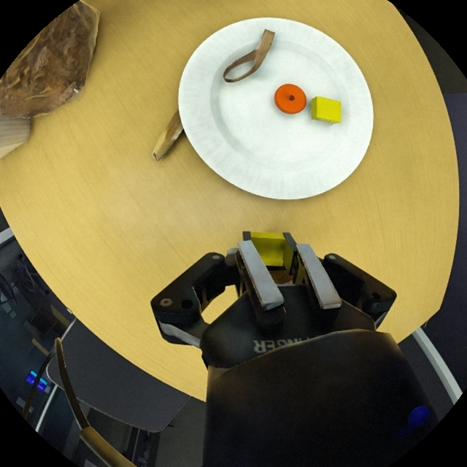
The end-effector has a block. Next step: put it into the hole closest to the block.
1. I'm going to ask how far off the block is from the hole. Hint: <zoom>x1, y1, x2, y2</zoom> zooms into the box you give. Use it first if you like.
<zoom>210, 200, 310, 300</zoom>
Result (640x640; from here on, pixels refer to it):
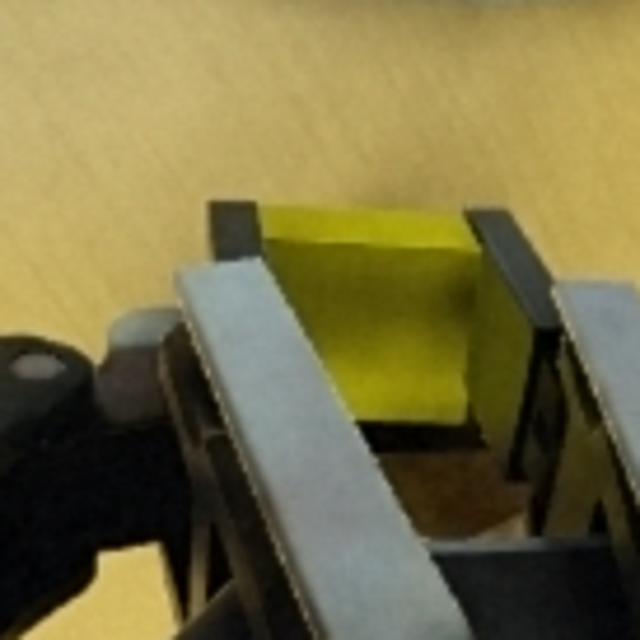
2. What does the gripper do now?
Twist the block 6.1° counterclockwise, as seen from its tail end. Shift the block 9.5 mm right and 1.2 mm closer to the camera. Then guide it straight in.
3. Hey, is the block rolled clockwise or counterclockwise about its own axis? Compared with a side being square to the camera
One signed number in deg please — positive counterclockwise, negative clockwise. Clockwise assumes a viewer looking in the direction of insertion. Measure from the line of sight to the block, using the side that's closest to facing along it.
5.6
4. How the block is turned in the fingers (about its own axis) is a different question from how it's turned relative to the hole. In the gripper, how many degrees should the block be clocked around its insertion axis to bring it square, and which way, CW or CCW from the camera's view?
5.6° CCW
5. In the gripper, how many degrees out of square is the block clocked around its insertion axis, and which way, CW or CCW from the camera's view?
5.6° CW
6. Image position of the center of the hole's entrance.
[413, 424]
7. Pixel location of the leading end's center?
[350, 398]
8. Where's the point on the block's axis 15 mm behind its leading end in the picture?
[359, 305]
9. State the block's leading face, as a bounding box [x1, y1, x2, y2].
[237, 370, 464, 426]
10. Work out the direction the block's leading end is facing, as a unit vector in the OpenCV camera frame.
[-0.02, 0.92, 0.39]
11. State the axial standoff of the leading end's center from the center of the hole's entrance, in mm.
2.4
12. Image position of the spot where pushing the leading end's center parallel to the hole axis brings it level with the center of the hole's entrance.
[348, 412]
